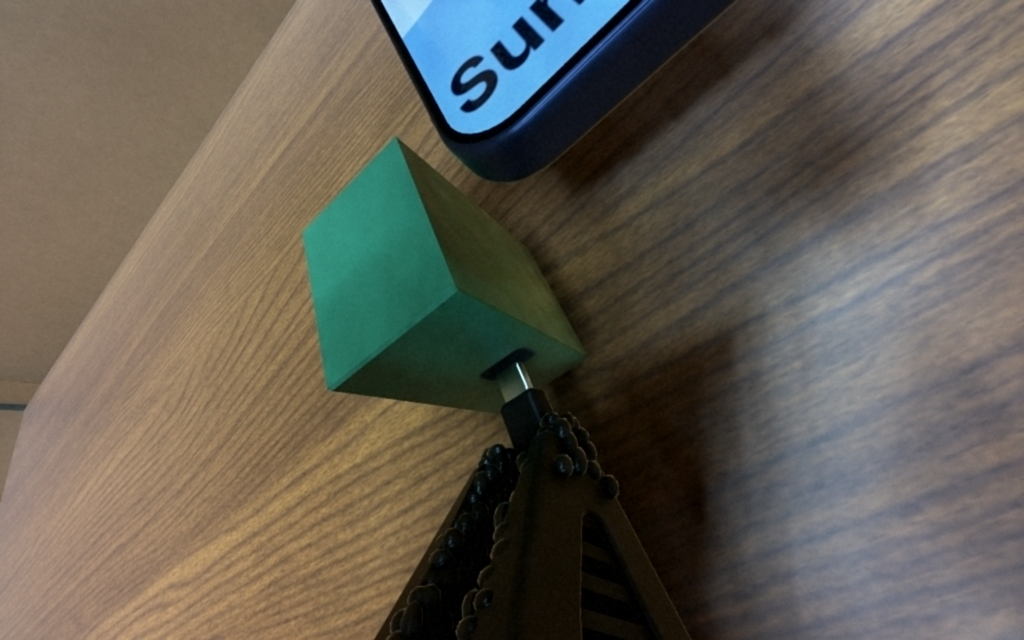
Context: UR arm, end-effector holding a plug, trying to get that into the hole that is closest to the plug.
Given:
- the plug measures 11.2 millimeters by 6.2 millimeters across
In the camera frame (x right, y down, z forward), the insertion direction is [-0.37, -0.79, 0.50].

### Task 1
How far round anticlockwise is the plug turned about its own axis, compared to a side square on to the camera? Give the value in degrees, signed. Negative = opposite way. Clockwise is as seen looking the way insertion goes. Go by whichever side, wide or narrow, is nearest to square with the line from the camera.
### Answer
36

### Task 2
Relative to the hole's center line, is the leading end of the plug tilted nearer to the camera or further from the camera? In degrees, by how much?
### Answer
Nearer, 5°

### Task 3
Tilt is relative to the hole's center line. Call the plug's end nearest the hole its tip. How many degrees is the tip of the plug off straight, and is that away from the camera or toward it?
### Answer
5°, toward the camera

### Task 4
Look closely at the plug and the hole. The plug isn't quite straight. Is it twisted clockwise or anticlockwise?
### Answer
anticlockwise

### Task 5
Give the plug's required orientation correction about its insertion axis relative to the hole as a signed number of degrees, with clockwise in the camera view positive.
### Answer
11°

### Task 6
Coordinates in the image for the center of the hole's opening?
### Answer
(507, 364)

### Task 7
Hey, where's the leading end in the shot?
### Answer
(508, 367)

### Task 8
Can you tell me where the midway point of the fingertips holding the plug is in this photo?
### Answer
(532, 462)

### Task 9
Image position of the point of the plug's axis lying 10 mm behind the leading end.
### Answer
(523, 406)

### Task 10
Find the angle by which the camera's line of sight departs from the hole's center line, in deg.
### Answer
66°

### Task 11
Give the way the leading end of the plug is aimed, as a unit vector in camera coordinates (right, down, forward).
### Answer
[-0.37, -0.83, 0.42]

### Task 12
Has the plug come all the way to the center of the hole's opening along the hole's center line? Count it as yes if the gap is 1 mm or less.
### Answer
Yes

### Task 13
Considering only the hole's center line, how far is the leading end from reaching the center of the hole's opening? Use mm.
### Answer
1 mm

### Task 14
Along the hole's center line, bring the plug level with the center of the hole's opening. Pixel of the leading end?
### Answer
(507, 365)

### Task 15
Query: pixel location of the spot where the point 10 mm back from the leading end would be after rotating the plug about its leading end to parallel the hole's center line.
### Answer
(524, 404)
